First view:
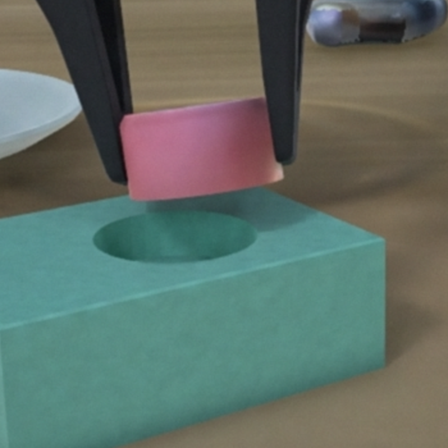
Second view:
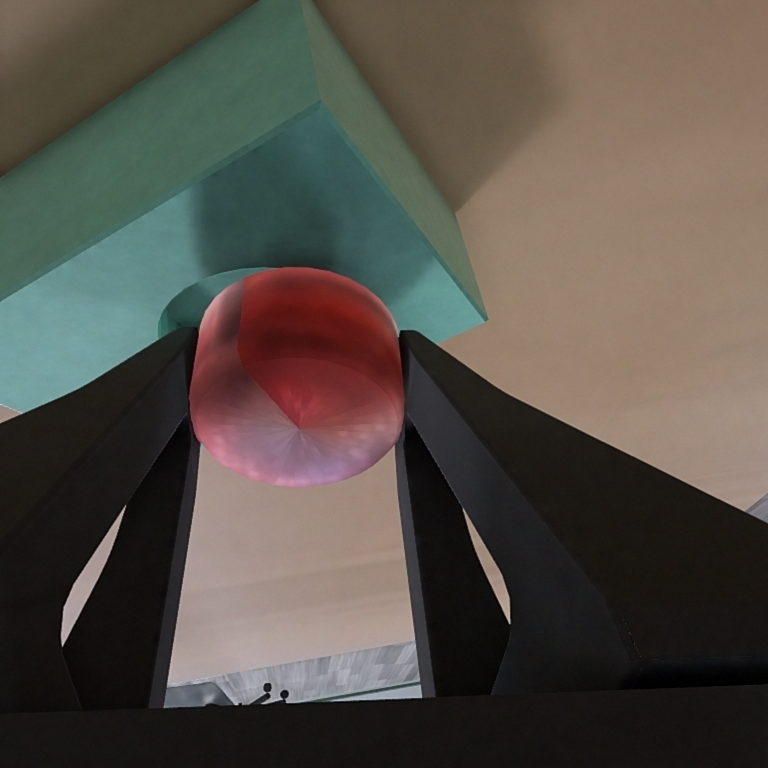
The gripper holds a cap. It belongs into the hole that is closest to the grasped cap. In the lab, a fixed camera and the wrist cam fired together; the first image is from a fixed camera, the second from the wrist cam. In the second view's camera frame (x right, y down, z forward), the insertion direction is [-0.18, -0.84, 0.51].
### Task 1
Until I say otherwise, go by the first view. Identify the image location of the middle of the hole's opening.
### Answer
(175, 235)

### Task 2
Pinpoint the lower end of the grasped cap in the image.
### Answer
(207, 187)

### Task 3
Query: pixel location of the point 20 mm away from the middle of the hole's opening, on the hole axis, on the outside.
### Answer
(171, 140)

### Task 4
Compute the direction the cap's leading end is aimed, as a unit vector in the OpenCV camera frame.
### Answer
[0.14, 0.99, 0.08]

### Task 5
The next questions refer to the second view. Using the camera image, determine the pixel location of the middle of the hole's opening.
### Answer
(259, 333)

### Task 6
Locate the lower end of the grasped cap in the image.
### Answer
(300, 347)

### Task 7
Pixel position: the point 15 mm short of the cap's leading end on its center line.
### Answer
(300, 417)

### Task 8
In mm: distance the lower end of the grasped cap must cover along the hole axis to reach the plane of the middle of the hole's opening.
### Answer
8.2 mm

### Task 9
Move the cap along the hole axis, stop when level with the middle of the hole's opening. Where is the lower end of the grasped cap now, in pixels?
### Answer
(295, 307)

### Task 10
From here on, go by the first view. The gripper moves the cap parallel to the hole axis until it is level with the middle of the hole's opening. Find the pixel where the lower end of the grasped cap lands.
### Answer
(208, 225)

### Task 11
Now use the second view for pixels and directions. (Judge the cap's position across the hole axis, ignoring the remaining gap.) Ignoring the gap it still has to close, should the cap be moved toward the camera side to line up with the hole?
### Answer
No

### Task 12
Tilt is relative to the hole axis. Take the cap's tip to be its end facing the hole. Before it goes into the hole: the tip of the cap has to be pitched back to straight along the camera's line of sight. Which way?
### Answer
Toward the lens

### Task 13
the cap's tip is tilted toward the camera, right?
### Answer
no

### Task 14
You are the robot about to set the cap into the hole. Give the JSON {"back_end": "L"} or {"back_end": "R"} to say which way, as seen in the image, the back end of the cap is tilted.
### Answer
{"back_end": "L"}

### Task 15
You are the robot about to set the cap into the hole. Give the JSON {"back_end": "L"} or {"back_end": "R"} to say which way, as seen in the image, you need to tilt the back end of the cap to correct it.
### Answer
{"back_end": "R"}
